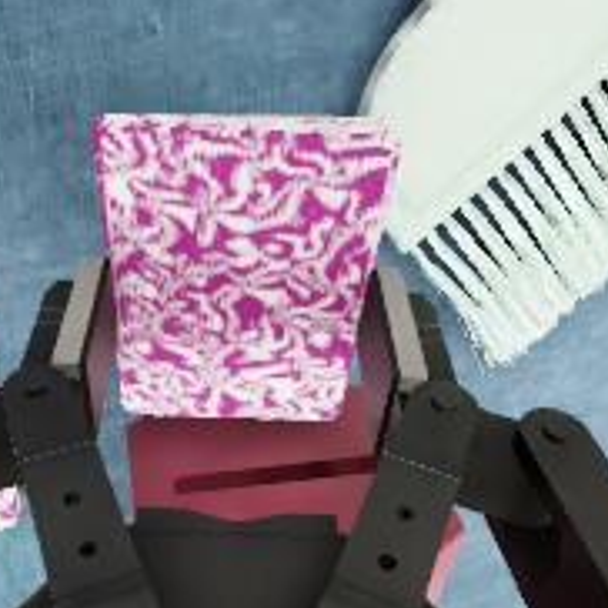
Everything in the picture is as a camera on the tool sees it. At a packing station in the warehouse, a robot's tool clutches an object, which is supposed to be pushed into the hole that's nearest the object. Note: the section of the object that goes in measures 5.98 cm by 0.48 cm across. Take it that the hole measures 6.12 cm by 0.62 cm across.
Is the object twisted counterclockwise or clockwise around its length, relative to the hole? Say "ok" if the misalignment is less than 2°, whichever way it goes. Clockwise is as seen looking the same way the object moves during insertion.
clockwise
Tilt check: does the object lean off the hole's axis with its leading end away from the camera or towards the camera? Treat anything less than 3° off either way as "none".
away
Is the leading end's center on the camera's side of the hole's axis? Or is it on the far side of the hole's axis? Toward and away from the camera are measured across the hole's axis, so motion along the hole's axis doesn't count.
far side
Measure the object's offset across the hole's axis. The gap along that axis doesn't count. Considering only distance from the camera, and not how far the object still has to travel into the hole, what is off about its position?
It is too far from the camera
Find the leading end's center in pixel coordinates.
(231, 412)
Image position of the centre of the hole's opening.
(285, 473)
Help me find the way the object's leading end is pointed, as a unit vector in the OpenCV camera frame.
[-0.02, 0.68, 0.74]
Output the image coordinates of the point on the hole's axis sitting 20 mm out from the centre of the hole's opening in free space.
(292, 423)
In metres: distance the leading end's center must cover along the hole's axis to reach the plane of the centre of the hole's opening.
0.010 m
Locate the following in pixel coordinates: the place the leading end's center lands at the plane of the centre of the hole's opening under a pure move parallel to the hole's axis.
(230, 436)
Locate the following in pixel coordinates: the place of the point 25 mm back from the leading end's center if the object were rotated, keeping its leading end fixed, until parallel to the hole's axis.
(235, 343)
